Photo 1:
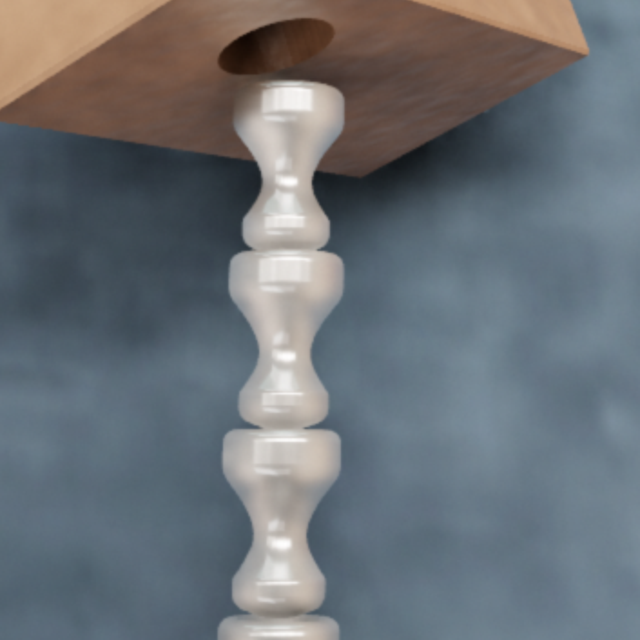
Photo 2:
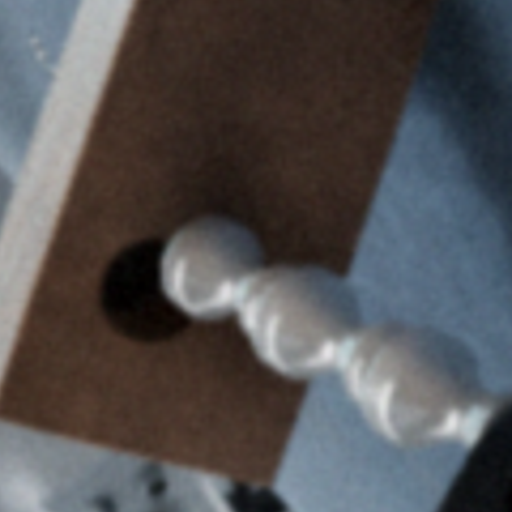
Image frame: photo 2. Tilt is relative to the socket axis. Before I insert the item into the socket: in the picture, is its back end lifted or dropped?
Dropped

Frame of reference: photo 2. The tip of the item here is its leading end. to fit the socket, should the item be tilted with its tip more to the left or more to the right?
right

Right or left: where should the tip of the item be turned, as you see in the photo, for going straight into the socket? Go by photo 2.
right

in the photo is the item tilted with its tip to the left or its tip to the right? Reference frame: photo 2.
left

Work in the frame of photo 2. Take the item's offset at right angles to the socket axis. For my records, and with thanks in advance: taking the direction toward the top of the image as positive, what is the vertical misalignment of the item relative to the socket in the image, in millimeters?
+3.5 mm

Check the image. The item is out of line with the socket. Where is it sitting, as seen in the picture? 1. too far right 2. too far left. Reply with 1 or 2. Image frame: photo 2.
1
